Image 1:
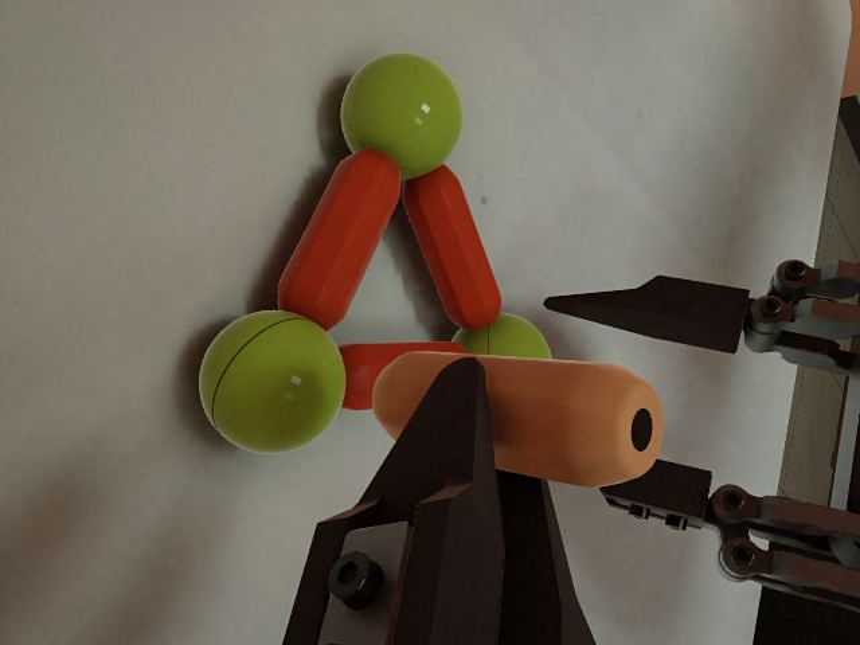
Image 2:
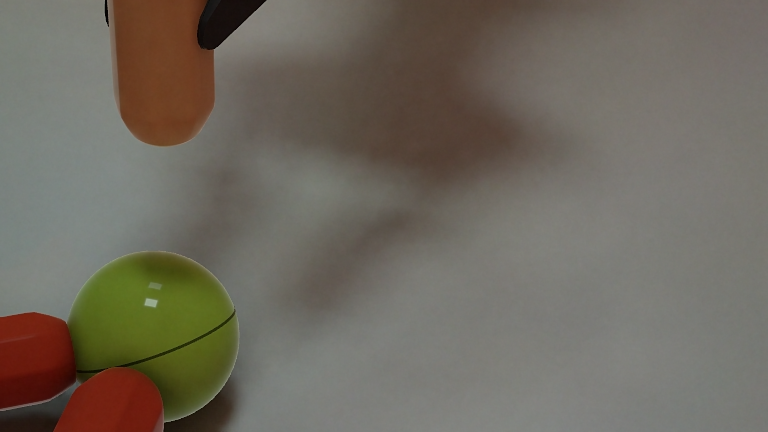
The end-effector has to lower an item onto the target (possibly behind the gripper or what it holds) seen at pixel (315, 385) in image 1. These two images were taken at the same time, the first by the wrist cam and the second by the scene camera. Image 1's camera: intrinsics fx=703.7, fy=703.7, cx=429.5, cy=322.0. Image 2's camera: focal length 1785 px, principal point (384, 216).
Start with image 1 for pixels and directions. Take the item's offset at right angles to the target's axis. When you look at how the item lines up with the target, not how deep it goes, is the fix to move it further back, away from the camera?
Yes
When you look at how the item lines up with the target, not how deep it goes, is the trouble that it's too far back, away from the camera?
No
